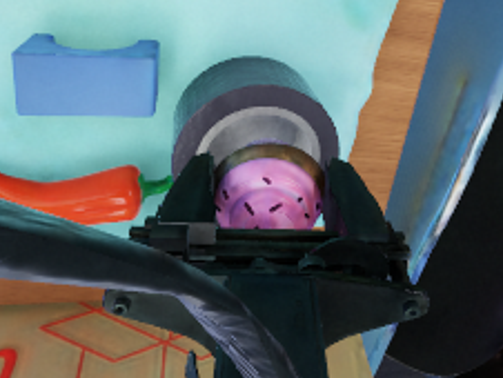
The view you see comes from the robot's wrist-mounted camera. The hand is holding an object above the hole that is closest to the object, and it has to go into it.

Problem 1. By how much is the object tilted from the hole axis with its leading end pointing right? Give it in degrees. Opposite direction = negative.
9

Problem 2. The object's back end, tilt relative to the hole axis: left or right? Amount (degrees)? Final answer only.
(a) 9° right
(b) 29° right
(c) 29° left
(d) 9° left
d
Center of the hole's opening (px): (258, 163)
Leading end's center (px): (267, 164)
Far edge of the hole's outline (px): (271, 205)
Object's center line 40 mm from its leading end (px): (268, 220)
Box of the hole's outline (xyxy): [203, 114, 311, 208]
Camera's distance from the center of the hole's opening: 22.3 cm
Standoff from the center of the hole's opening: 3 mm
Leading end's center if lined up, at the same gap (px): (259, 166)
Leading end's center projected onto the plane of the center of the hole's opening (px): (266, 161)
